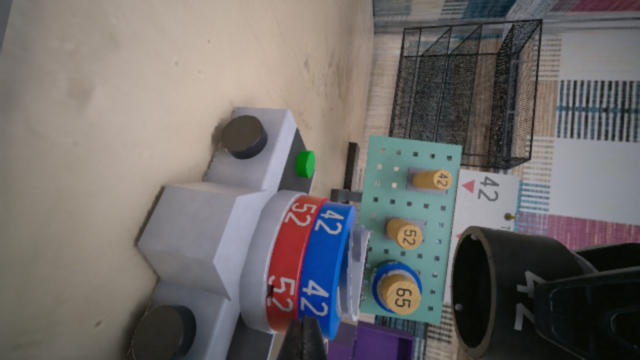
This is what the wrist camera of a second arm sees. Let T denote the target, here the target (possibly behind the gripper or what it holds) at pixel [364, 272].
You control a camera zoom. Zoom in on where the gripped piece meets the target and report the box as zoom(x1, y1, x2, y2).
zoom(340, 70, 630, 360)
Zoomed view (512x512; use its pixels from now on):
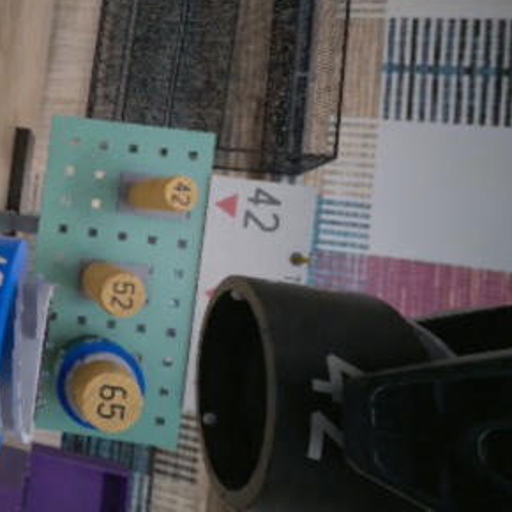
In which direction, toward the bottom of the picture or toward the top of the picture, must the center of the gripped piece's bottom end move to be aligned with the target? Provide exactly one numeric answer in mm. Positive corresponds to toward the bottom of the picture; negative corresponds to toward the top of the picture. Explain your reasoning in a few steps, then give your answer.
Leading end at (225,382), target at (43,357)
Gap along the axis ≈ 41.9 mm
Pushed straight on, it lands at (43,345)
Its miss has a component of 11.2 px toward the top of the picture
Scale that way ≈ 4.04 px/mm
Offset = 11.2 / 4.04 = 2.8 mm
Answer: +2.8
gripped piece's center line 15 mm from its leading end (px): (299,396)
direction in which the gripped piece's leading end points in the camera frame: [-0.97, -0.12, 0.23]
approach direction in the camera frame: [-0.96, -0.12, 0.25]
